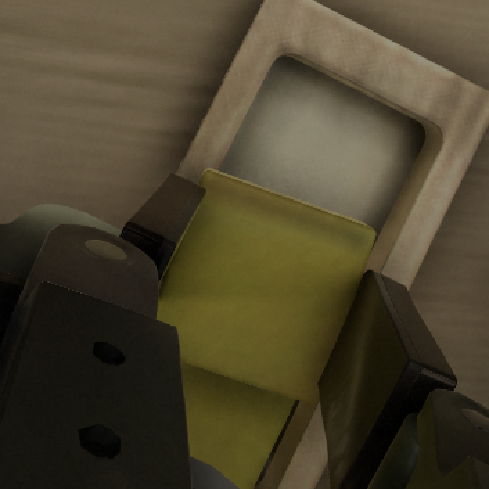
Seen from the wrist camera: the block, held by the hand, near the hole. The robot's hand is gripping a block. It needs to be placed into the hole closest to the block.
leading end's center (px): (257, 275)
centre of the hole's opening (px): (324, 175)
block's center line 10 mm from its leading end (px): (261, 287)
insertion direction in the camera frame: [-0.12, -0.02, 0.99]
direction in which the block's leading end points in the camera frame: [-0.11, 0.06, 0.99]
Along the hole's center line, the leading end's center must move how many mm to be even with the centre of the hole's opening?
Unclear when looking along the axis: probably 0 to 14 mm. A look from the side would settle it.
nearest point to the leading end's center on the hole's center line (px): (332, 182)
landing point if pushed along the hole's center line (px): (254, 262)
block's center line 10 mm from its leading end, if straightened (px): (261, 292)
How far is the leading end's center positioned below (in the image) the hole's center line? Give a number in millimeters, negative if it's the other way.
17.3
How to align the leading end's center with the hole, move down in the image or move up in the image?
up
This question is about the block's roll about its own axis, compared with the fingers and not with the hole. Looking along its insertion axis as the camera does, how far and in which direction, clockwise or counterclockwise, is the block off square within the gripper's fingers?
It's 6° counterclockwise off square in the fingers.
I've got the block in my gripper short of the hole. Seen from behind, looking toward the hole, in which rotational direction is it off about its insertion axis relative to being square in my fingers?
Counter-clockwise
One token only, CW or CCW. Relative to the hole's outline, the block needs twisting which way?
CW
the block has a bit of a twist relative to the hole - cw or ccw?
ccw
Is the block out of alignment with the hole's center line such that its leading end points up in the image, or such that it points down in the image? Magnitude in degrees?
5° down
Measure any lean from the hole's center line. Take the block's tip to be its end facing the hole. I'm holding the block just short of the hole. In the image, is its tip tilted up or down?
Down
